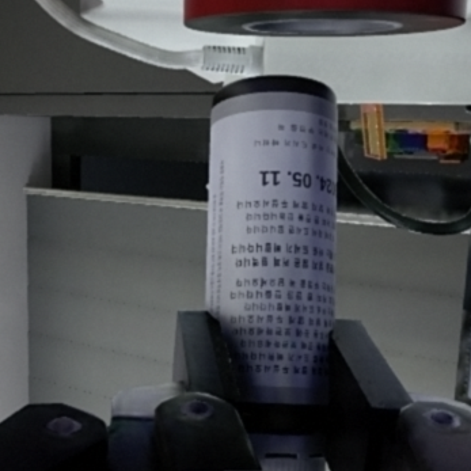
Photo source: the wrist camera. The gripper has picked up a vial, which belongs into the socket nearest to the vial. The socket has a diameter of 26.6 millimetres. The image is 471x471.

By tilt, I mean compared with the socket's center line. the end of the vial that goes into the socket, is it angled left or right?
left
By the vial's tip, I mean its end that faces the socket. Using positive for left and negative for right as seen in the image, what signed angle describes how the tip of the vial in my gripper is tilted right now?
1.7°
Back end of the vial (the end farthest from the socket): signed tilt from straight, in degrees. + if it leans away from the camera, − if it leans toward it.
-18.7°
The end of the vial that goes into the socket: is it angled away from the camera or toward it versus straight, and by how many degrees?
Away from the camera, 18.7°
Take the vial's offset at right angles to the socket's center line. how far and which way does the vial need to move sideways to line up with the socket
8.1 mm right
